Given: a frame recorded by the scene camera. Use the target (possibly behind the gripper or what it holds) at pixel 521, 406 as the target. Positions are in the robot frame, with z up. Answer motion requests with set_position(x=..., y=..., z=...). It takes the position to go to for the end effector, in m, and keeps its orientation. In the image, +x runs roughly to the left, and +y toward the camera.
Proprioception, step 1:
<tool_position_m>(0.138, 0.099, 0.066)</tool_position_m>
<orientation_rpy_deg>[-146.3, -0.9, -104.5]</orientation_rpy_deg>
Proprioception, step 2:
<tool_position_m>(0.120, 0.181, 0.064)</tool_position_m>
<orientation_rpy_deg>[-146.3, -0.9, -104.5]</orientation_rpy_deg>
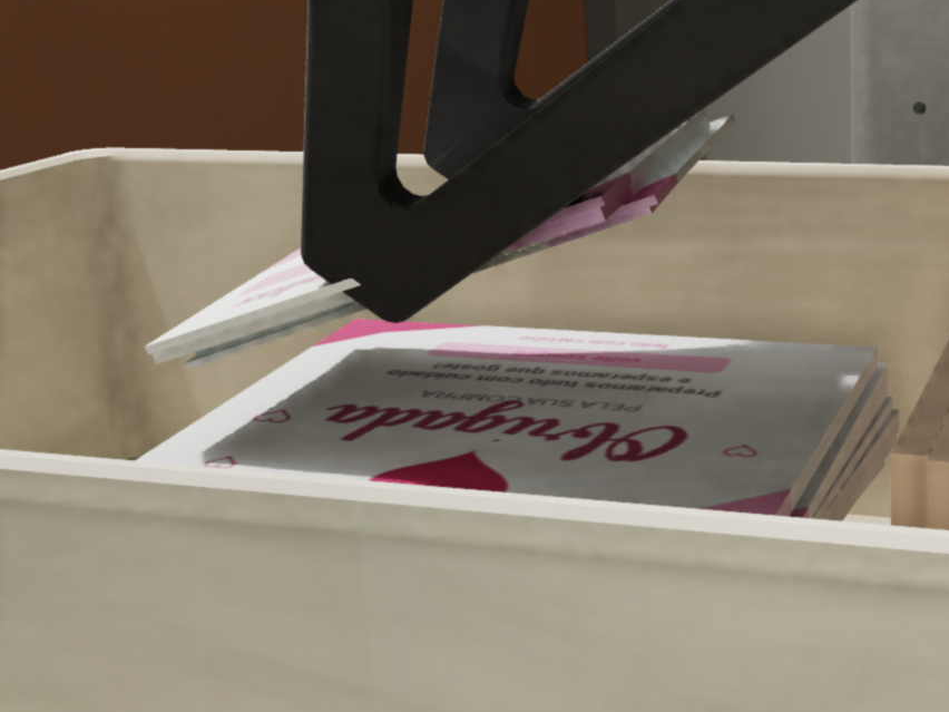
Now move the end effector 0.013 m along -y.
set_position(x=0.120, y=0.168, z=0.064)
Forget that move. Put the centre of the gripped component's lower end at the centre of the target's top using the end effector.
set_position(x=0.115, y=0.183, z=0.042)
